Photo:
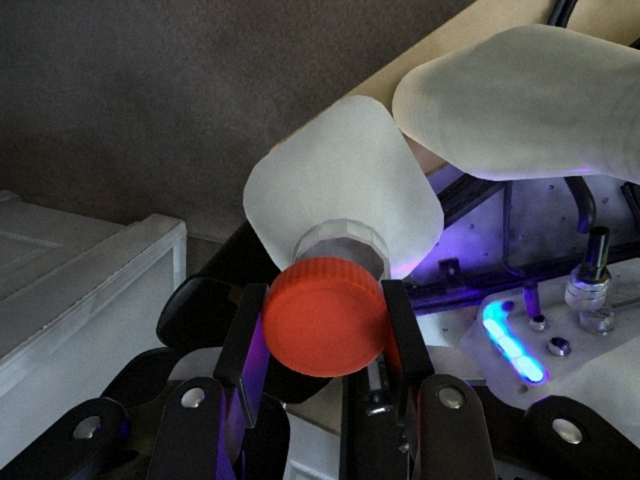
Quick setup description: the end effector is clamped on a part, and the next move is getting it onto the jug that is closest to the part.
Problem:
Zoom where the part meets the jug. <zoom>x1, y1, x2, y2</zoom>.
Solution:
<zoom>240, 180, 460, 400</zoom>
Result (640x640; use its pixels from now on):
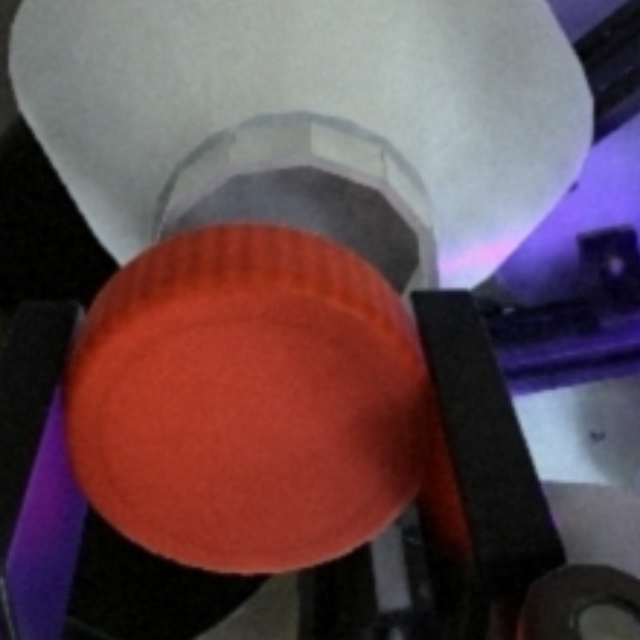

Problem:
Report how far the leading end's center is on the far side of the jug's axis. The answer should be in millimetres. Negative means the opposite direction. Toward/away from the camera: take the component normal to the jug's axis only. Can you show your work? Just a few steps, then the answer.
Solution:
Leading end at (248, 367), jug at (293, 288)
Gap along the axis ≈ 3.3 mm
Pushed straight on, it lands at (250, 350)
Its miss has a component of 64.6 px away from the camera
Scale that way ≈ 7.01 px/mm
Offset = 64.6 / 7.01 = 9.2 mm
Answer: 9.2

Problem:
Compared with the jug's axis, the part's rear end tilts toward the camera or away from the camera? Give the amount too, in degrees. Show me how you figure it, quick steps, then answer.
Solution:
If it were straight, the part would be seen about 38° from end-on
It's seen about 37° from end-on
Its rear end leans 38 - 37 = 1° toward the camera, so its leading end points away from the camera
Answer: 1 degree toward

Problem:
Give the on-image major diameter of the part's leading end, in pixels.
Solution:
338

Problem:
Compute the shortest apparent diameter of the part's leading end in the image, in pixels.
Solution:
276

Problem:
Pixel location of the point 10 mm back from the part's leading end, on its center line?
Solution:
(246, 424)

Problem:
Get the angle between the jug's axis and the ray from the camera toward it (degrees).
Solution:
33

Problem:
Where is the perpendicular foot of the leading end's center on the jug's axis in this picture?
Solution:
(293, 304)
